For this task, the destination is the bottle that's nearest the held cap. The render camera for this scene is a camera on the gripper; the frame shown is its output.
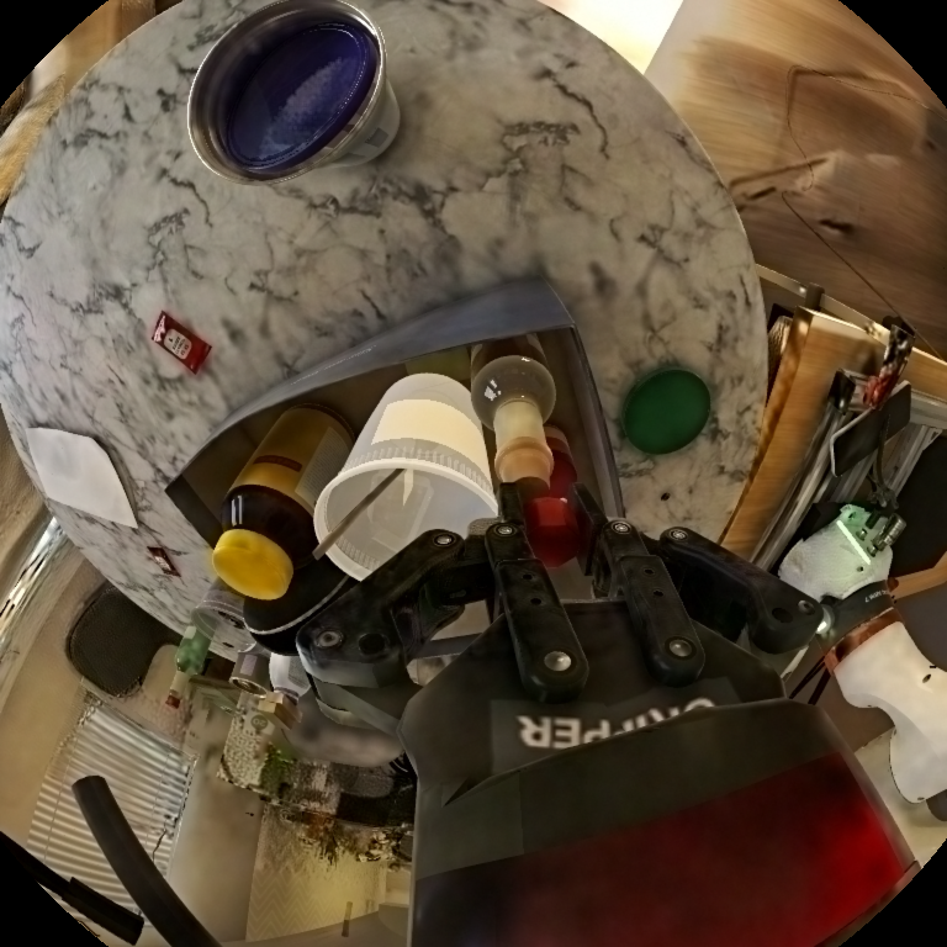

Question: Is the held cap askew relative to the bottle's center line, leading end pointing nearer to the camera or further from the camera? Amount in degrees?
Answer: Further, 1.0°
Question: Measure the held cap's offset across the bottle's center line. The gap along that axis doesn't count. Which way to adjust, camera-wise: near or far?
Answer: Near.
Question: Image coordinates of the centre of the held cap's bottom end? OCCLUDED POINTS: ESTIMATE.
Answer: (543, 520)
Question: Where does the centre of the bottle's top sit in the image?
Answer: (528, 493)
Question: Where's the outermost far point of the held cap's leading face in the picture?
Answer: (546, 541)
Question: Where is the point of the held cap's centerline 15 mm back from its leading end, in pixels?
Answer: (549, 548)
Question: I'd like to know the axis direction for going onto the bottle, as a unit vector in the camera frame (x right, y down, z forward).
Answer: [0.01, -0.61, 0.79]
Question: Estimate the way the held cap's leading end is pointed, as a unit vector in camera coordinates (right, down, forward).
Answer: [0.00, -0.60, 0.80]
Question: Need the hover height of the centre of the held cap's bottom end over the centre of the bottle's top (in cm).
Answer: 1.25 cm
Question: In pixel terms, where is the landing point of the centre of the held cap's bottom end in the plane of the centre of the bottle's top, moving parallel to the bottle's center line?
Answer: (540, 499)
